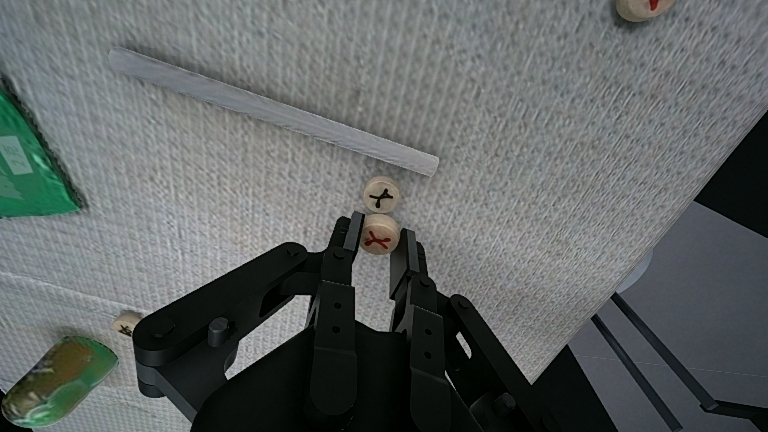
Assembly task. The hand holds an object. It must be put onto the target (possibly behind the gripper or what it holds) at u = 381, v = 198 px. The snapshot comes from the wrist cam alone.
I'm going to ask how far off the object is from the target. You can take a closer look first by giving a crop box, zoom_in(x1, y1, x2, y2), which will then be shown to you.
zoom_in(330, 170, 430, 270)
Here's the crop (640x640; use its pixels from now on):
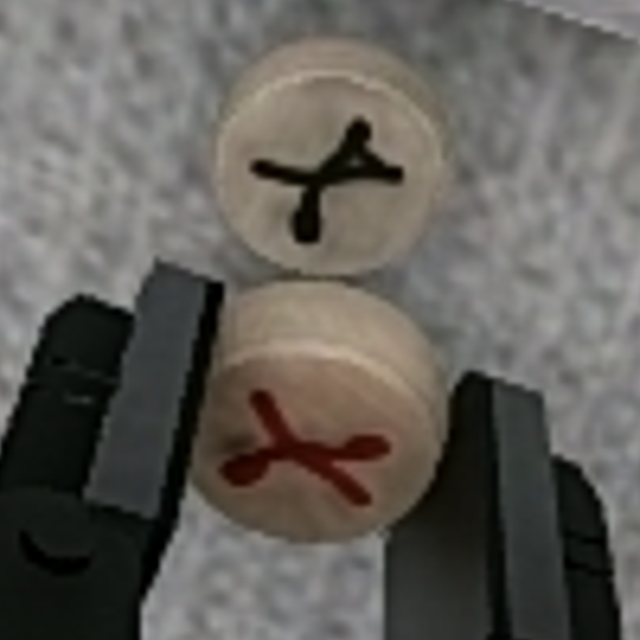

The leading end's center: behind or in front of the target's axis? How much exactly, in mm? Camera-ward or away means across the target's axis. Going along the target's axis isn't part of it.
Behind, 8 mm

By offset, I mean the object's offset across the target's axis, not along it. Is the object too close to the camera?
No.
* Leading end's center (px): (315, 374)
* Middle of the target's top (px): (329, 181)
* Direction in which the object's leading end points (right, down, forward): [0.08, -0.60, 0.80]
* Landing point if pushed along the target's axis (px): (325, 254)
